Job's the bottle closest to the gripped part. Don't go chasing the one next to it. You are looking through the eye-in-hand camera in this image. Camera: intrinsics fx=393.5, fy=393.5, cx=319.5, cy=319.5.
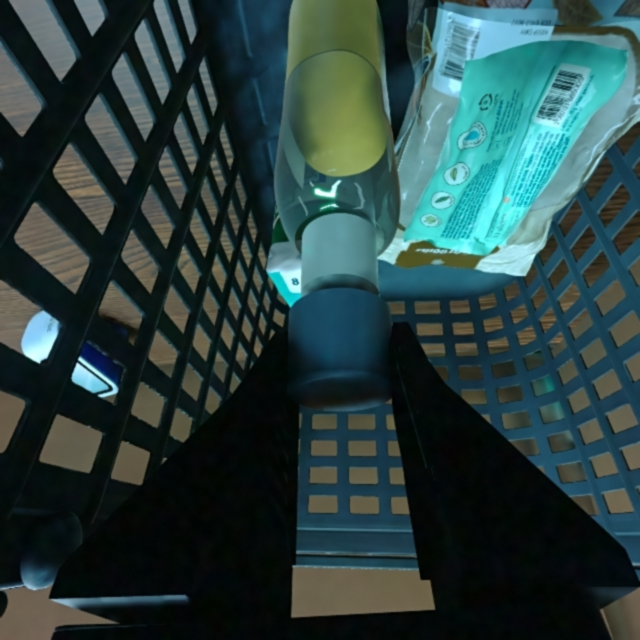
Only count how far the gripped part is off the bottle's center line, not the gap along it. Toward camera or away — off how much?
3.2 mm toward the camera.
